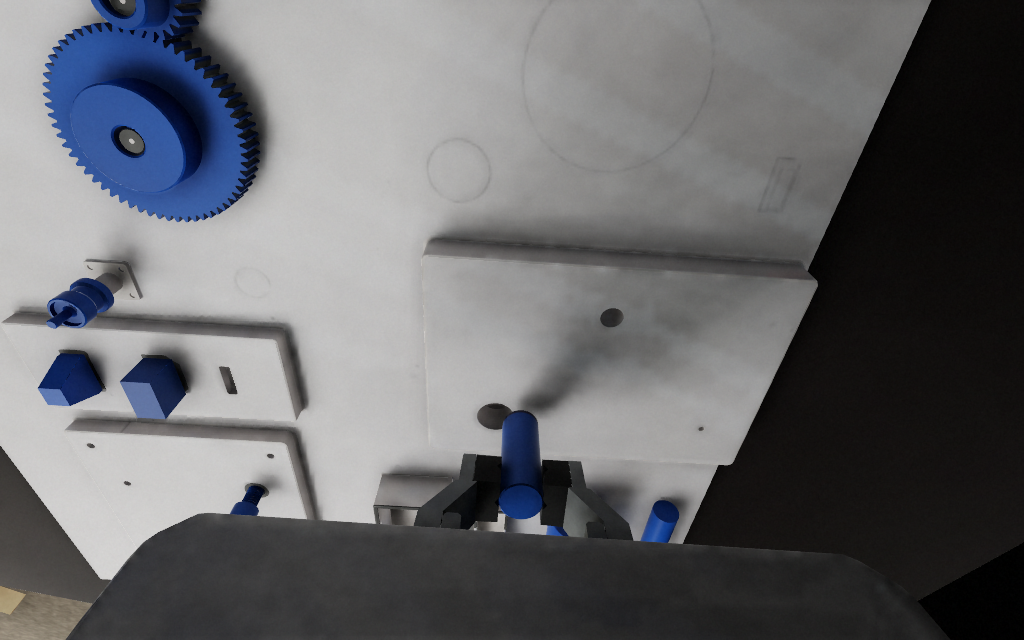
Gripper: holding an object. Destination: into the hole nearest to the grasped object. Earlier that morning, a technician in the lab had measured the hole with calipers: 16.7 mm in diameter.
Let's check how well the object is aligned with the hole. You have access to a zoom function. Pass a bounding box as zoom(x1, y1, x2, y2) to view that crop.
zoom(430, 360, 650, 580)
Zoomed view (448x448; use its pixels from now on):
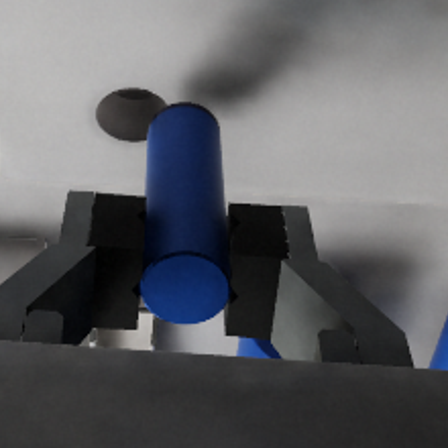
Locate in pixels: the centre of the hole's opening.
(133, 115)
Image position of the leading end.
(184, 132)
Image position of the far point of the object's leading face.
(182, 163)
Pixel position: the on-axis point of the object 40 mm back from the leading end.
(185, 255)
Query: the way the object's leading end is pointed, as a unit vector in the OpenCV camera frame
[0.01, -0.35, 0.94]
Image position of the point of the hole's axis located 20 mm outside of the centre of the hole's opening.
(129, 184)
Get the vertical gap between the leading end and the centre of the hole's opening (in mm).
8.4 mm
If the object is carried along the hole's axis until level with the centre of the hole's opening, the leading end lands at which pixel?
(184, 104)
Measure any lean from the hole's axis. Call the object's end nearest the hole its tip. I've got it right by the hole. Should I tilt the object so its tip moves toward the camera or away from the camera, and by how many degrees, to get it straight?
Tip toward the camera, 13°
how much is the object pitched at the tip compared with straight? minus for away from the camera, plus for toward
-13°
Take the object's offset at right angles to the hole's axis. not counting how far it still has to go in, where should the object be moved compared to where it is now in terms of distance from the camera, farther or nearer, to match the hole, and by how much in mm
farther, 3.9 mm
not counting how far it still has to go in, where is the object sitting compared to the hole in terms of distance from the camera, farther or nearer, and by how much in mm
nearer, 3.9 mm
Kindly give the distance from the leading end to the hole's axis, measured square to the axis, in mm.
12.0 mm
